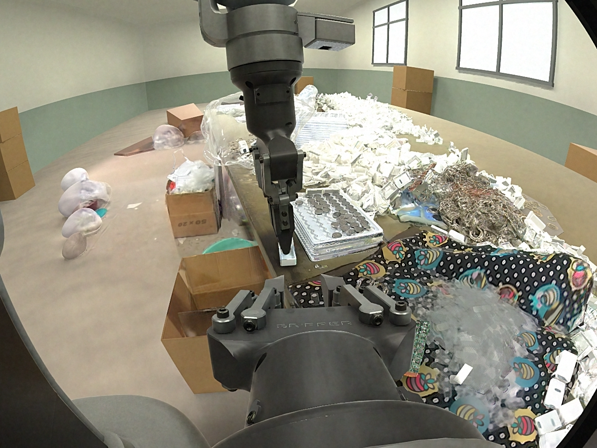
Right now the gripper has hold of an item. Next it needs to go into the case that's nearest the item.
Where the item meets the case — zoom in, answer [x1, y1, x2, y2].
[240, 200, 340, 300]
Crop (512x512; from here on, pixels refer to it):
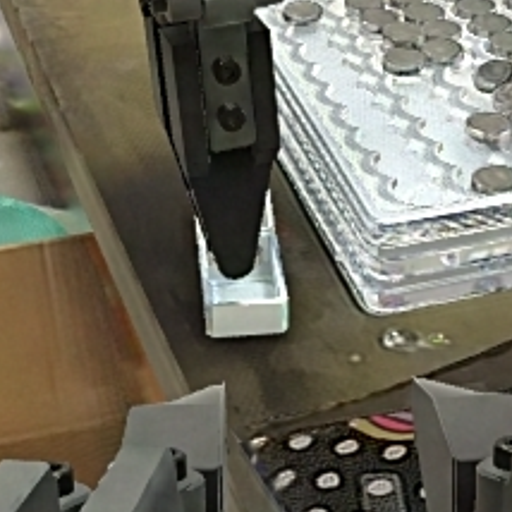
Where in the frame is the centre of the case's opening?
[241, 268]
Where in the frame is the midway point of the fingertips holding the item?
[232, 271]
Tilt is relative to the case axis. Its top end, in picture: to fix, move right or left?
right
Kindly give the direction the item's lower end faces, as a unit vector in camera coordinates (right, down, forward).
[0.11, 0.91, 0.39]
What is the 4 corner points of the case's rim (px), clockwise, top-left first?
[204, 239], [270, 234], [281, 298], [211, 303]
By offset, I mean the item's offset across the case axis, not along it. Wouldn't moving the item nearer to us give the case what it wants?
No
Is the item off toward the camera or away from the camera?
toward the camera
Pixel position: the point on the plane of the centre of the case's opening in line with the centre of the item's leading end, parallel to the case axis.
[238, 274]
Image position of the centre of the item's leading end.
[238, 263]
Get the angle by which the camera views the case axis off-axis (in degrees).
54 degrees
